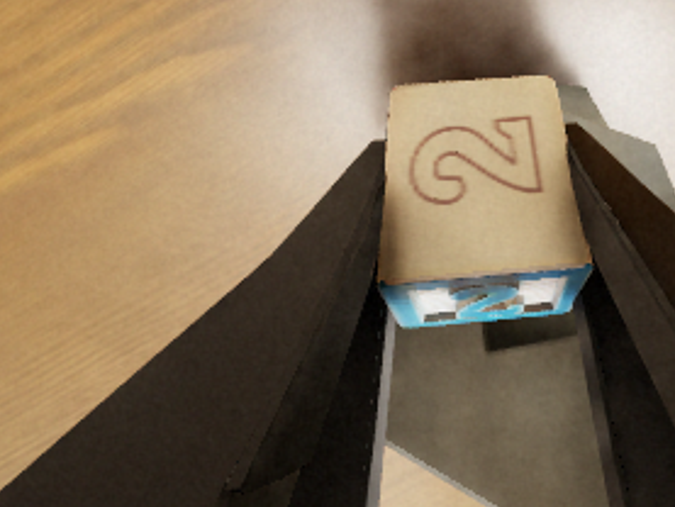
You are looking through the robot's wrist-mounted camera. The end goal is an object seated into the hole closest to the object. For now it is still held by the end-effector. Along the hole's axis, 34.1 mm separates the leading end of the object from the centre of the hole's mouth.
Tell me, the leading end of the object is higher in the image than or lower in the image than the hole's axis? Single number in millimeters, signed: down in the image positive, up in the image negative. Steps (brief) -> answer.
Leading end at (480, 226), hole at (537, 260)
Gap along the axis ≈ 34.1 mm
Pushed straight in, it lands at (479, 274)
Its miss has a component of 13.8 px down in the image
Scale that way ≈ 4.74 px/mm
Offset = 13.8 / 4.74 = 2.9 mm
Answer: 2.9

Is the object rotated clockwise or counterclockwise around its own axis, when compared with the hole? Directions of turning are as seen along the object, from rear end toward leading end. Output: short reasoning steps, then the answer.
Across its leading end, its midline runs from (405, 233) to (553, 220)
Matched to the hole, that would run from (405, 239) to (552, 214)
So it's rolled about 4° clockwise
Answer: Clockwise

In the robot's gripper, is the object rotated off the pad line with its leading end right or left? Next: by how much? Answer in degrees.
Left, 1°

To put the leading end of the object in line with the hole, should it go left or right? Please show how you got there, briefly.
Leading end at (480, 226), hole at (537, 260)
Gap along the axis ≈ 34.1 mm
Pushed straight in, it lands at (479, 274)
Its miss has a component of 58.7 px left
Scale that way ≈ 4.03 px/mm
Offset = 58.7 / 4.03 = 14.6 mm
Answer: Right
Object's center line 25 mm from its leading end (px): (479, 175)
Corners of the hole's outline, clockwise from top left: (467, 204), (579, 186), (619, 327), (484, 353)
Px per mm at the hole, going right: 4.0
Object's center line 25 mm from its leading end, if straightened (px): (481, 174)
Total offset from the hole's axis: 14.9 mm
